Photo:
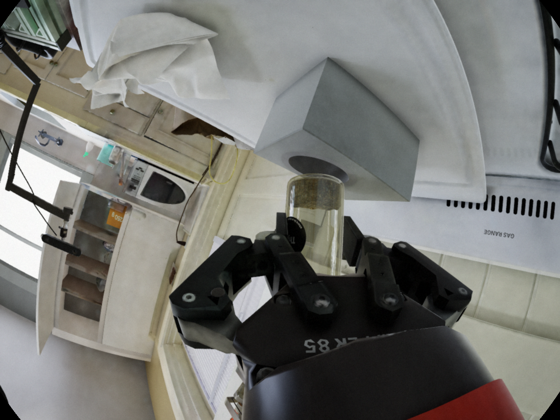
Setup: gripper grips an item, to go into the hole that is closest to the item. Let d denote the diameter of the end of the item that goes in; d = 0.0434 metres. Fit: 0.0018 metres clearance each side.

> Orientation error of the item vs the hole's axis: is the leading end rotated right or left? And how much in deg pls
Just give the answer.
Left, 15.0 degrees

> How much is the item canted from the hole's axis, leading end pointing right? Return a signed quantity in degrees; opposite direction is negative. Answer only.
-15.0

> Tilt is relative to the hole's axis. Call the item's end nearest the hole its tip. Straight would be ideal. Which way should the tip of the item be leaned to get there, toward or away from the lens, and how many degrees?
Toward the lens, 1.9°

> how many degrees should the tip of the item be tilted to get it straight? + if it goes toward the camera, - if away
+1.9°

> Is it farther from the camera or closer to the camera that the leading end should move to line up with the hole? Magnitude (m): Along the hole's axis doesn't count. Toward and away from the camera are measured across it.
Hard to tell from this view: probably between 0.0130 m closer and 0.0030 m closer. I'd look again from closer, or from another side.
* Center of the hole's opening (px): (318, 170)
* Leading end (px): (315, 180)
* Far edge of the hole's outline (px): (315, 179)
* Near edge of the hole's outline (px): (321, 159)
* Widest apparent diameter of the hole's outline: 63 px
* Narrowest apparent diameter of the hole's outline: 20 px
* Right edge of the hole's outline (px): (348, 180)
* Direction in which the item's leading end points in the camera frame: [0.07, -0.98, 0.16]
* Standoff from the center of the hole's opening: 0.0065 m
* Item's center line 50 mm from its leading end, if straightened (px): (295, 244)
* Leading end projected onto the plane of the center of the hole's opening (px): (318, 173)
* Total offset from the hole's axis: 0.0059 m
